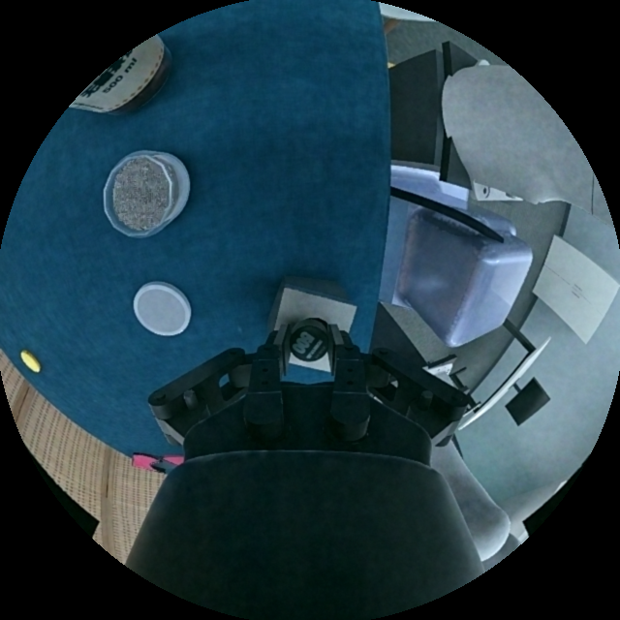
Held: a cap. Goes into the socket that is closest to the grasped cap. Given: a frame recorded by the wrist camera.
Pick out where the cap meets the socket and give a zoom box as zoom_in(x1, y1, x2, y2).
zoom_in(270, 280, 370, 380)
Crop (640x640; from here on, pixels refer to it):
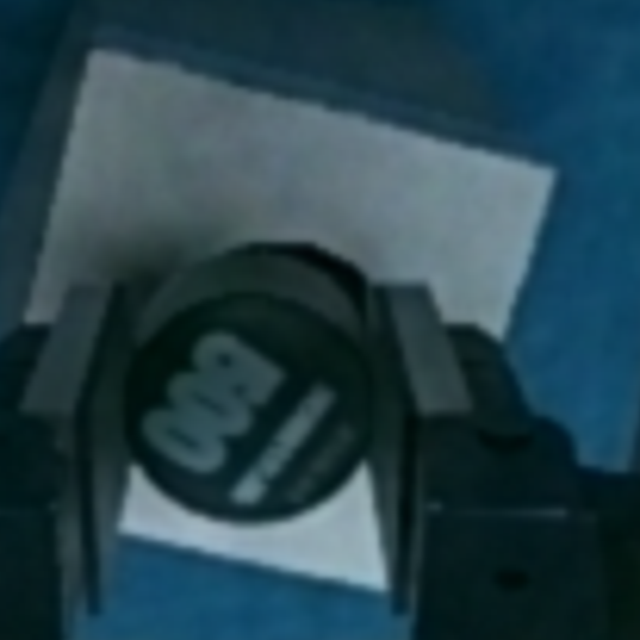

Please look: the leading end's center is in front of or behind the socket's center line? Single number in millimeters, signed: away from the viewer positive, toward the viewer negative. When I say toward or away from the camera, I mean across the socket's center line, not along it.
-0.6

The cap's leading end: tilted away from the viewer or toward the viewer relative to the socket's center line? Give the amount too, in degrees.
4° toward

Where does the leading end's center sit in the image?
(250, 362)

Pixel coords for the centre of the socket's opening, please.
(277, 356)

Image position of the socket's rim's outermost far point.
(289, 466)

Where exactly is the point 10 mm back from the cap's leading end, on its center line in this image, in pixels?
(249, 397)

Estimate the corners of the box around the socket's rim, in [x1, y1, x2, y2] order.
[157, 240, 397, 467]

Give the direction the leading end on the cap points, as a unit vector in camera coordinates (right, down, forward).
[0.00, -0.28, 0.96]

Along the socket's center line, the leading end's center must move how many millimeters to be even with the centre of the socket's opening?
2.7 mm

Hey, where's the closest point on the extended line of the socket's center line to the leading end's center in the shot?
(278, 364)

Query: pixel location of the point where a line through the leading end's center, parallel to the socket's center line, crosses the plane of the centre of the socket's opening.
(249, 355)

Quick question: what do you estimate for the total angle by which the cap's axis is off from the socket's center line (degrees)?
4
